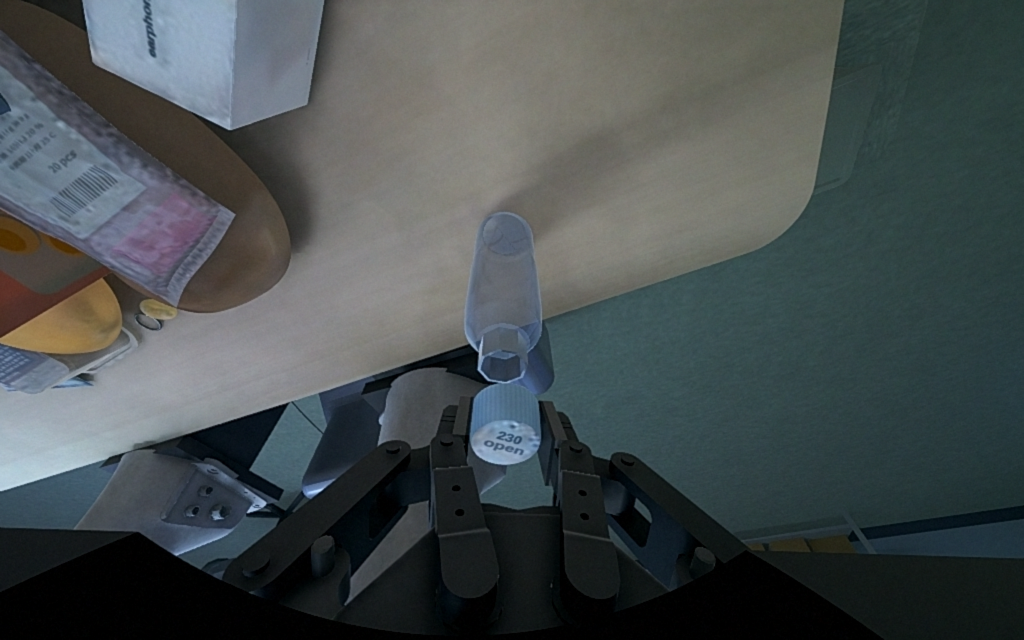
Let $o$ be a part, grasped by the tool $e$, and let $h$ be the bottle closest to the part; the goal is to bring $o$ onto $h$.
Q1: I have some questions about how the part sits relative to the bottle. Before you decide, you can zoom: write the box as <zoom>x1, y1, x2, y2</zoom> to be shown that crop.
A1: <zoom>440, 300, 620, 480</zoom>
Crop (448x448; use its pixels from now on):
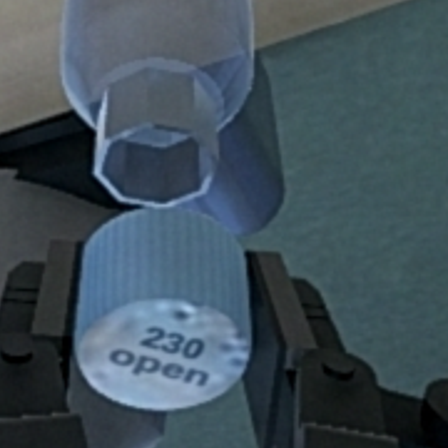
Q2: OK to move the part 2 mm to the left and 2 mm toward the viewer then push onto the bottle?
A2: Not yet. Swing the part's tail end 7 degrees away from the viewer, pivoting on its leading end. Then make that move, and push it straight on.
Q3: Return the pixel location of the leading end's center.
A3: (162, 266)
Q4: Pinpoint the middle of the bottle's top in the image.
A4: (156, 167)
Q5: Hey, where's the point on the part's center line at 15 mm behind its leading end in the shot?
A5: (163, 325)
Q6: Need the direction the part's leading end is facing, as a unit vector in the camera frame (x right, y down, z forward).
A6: [-0.02, -0.54, 0.84]
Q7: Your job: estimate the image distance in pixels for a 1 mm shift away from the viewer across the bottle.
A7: 3.0
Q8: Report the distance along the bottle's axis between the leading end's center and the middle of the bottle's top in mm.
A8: 25 mm
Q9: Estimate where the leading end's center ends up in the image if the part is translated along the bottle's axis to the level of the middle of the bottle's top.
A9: (163, 174)
